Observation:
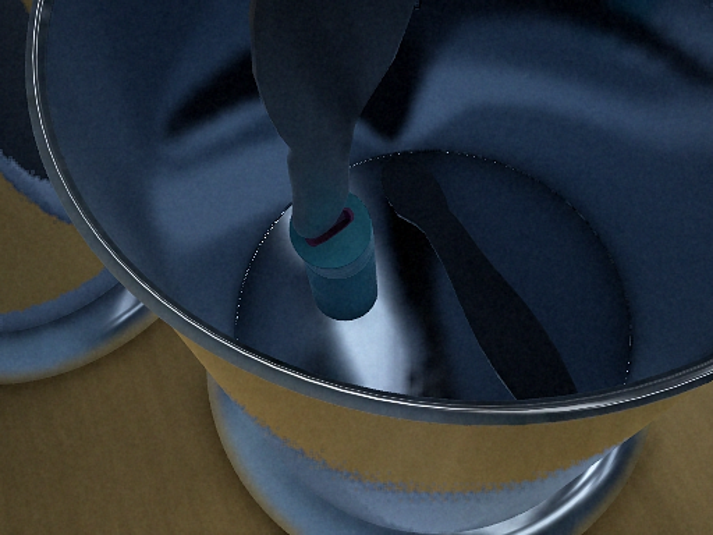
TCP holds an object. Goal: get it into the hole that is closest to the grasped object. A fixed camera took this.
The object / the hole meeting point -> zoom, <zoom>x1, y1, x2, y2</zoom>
<zoom>250, 160, 390, 300</zoom>
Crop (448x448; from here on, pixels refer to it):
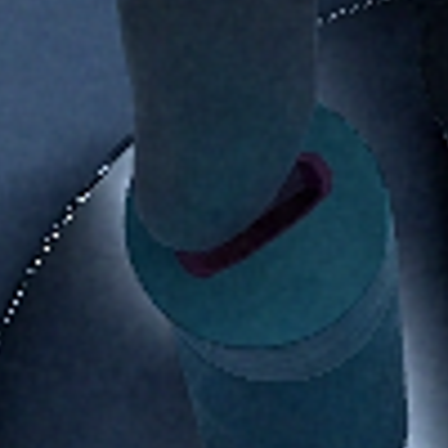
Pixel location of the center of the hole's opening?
(255, 216)
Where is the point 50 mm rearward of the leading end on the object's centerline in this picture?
(230, 107)
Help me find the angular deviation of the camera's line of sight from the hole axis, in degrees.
12 deg
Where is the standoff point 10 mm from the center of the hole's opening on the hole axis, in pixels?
(244, 191)
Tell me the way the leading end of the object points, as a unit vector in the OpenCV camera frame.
[-0.05, 0.07, 1.00]
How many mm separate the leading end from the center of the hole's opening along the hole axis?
Unclear when looking along the axis: about 0 to 16 mm. A look from the side would settle it.
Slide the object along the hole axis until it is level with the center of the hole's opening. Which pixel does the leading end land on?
(229, 225)
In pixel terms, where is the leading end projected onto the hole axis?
(253, 212)
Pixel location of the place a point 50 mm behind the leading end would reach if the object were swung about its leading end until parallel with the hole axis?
(140, 58)
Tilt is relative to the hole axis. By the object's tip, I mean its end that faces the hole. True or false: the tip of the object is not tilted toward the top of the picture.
False
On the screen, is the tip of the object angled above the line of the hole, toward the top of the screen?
Yes
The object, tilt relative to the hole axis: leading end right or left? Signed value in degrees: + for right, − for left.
-6
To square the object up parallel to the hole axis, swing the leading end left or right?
right
